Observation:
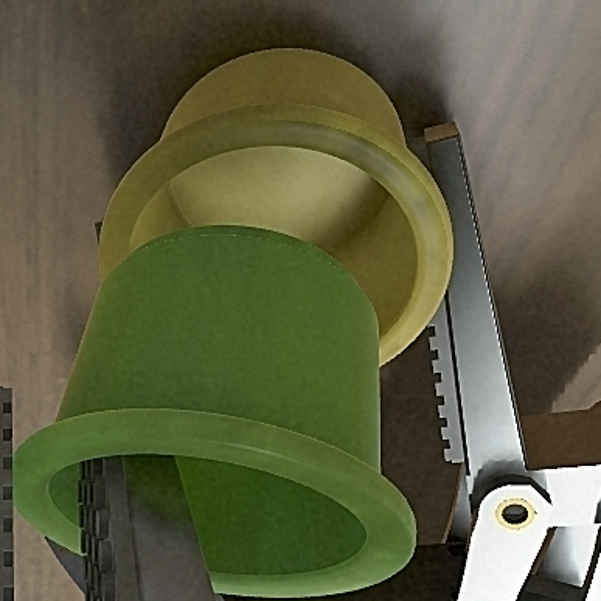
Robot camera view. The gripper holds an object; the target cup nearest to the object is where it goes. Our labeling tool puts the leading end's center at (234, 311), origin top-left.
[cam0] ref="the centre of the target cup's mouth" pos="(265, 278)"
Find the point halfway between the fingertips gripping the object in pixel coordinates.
(47, 455)
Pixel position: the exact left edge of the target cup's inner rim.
(125, 267)
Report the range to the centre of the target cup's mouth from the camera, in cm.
13.5 cm
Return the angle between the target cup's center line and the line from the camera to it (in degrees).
38°
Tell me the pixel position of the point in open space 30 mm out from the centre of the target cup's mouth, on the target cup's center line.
(251, 417)
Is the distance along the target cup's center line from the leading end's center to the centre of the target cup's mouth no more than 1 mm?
No
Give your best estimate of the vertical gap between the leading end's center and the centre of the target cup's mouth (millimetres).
14.7 mm
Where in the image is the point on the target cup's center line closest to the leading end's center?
(259, 341)
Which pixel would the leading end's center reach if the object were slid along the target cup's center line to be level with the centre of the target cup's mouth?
(242, 249)
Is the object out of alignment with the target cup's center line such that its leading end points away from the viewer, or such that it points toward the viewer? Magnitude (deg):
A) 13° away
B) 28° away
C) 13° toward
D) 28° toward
C
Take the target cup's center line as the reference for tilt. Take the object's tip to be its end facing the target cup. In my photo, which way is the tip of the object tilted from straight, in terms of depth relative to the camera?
Toward the camera
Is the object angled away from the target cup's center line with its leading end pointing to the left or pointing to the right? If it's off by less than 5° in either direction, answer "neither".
neither
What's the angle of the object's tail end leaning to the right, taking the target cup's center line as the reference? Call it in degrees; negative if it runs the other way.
-1
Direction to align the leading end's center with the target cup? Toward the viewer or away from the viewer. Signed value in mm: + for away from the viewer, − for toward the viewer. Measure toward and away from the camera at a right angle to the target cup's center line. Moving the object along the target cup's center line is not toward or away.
5.3
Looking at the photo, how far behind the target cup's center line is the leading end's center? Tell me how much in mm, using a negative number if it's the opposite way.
-5.3
